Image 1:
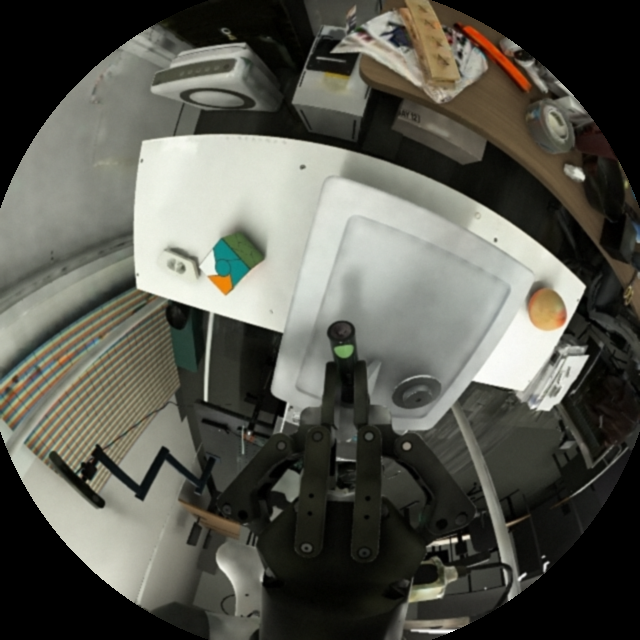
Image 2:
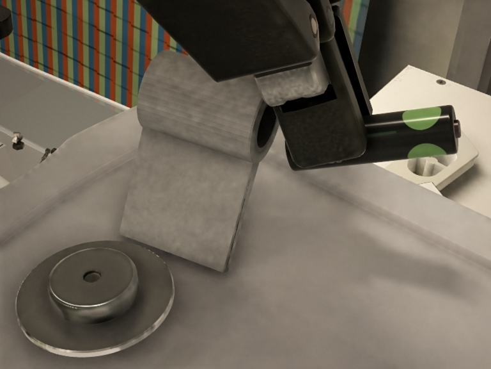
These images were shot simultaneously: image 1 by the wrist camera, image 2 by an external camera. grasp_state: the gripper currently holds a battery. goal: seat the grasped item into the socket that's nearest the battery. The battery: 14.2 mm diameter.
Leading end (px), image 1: [349, 377]
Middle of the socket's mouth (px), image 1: [349, 393]
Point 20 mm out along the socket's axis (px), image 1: [354, 371]
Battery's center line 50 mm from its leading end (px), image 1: [340, 329]
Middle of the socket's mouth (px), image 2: [267, 123]
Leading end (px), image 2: [290, 148]
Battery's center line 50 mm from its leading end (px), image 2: [457, 128]
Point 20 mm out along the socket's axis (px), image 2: [329, 143]
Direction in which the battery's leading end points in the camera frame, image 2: [-0.94, 0.10, 0.32]
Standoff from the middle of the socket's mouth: 8 mm
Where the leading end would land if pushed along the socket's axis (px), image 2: [267, 141]
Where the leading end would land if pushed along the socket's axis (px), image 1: [347, 386]

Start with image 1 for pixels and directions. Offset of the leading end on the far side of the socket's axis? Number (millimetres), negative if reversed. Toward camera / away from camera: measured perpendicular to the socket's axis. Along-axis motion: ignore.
7

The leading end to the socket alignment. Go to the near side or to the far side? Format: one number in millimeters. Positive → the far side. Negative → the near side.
-7

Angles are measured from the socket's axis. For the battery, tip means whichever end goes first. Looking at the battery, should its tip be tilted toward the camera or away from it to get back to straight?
toward

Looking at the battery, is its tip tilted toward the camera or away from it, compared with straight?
away

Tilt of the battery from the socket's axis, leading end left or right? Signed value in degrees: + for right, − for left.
10

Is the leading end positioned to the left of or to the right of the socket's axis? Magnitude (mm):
Left, 2 mm

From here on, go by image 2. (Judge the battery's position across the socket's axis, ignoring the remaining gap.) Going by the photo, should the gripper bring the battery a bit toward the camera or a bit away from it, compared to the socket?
A bit toward the camera, 5 mm.

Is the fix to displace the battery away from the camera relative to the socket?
No
